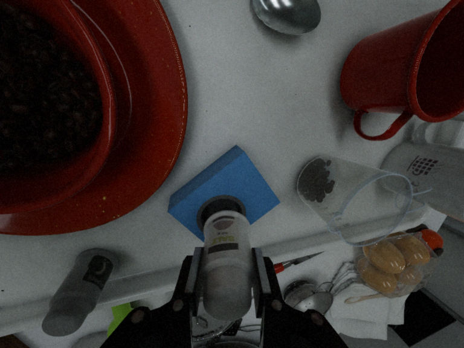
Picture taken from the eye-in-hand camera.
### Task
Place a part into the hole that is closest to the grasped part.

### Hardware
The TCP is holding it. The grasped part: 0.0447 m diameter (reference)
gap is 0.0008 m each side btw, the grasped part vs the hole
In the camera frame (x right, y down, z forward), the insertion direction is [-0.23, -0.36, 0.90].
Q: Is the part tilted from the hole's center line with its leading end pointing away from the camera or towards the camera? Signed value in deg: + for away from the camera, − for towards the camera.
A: 3
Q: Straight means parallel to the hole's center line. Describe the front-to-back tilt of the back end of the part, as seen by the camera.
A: Leaning toward the camera
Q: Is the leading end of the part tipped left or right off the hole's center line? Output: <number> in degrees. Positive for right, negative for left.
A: 11
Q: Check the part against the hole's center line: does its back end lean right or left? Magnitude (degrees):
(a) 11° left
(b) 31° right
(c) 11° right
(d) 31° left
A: a
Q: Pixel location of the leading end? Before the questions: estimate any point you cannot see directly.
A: (227, 229)
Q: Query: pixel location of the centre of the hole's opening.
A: (221, 217)
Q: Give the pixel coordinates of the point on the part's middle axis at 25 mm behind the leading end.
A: (227, 249)
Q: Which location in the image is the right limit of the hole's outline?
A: (241, 210)
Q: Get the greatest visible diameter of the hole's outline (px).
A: 42
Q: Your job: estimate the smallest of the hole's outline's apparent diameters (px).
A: 34
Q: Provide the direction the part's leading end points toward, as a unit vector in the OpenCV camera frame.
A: [-0.03, -0.36, 0.93]
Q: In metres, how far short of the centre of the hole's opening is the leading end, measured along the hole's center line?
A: 0.0266 m
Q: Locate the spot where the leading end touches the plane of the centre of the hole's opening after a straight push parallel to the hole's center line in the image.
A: (222, 213)
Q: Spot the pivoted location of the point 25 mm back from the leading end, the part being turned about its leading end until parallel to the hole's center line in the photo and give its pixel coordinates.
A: (233, 249)
